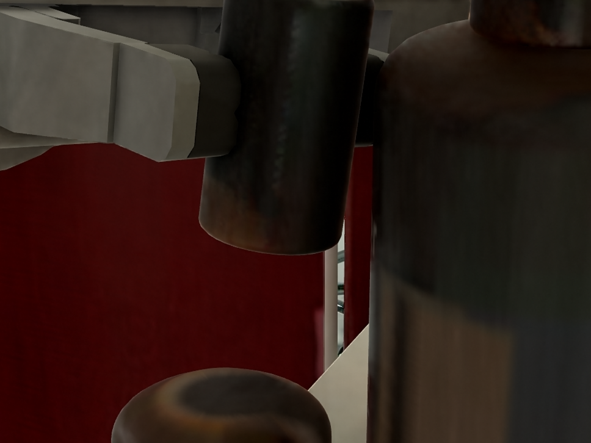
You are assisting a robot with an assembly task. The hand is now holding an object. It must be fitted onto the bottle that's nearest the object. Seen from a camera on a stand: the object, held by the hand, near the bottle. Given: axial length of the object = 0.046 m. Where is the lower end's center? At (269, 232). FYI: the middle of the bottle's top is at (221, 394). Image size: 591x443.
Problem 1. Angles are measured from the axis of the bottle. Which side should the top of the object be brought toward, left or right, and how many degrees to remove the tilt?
Left, 8°
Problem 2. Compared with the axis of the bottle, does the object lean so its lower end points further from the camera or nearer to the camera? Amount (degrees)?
1 degree nearer
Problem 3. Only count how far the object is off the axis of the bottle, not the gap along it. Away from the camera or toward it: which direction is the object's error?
Away from the camera.
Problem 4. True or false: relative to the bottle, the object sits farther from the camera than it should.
True
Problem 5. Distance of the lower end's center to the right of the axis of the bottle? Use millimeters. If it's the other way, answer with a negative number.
10.0
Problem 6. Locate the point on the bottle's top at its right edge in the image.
(291, 392)
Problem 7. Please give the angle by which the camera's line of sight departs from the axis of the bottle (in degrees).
62
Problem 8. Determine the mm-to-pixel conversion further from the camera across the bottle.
2.4
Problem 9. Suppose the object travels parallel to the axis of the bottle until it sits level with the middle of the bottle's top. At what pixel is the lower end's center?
(271, 374)
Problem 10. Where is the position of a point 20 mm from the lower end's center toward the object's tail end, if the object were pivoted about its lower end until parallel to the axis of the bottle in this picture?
(267, 130)
